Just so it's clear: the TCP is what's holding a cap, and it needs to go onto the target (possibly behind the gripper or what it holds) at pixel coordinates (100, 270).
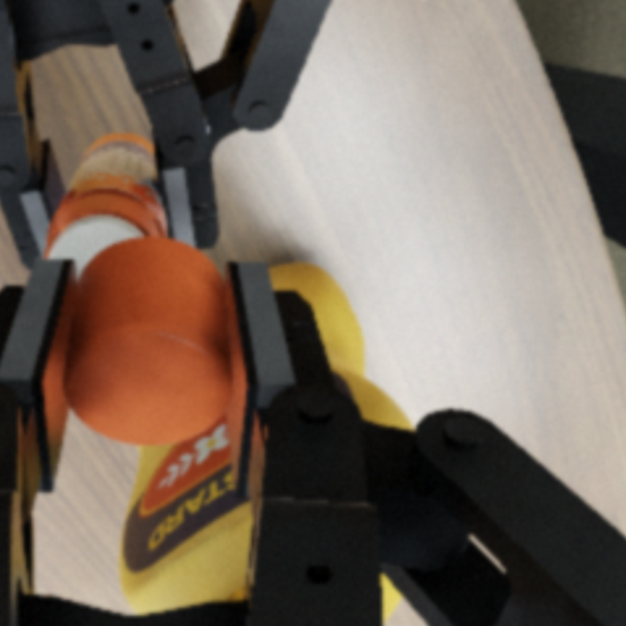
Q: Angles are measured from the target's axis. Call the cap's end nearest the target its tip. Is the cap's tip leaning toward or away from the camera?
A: It's leaning toward the camera.
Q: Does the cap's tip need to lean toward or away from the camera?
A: It needs to lean away from the camera.
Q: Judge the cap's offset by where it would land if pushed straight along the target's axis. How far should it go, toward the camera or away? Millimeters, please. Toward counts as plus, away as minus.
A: -3.3 mm
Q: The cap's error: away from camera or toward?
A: Toward the camera.
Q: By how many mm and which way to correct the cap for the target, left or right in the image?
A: 10.5 mm left
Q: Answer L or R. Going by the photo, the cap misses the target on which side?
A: R
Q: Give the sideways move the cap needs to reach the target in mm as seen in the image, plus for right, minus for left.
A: -10.5 mm
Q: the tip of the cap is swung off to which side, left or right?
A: left
